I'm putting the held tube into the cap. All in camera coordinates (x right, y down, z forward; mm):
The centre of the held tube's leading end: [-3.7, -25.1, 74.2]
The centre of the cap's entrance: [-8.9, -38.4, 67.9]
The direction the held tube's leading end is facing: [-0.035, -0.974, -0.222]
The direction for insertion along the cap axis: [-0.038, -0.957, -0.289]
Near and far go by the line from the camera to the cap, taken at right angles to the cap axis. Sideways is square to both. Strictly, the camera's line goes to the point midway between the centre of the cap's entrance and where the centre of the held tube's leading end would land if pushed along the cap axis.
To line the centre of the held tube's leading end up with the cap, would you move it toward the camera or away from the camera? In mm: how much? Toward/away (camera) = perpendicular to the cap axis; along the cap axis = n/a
2 mm toward
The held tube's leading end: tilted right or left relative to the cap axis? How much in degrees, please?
1 degree right
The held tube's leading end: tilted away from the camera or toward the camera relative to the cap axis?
Away
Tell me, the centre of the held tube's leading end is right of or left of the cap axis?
Right
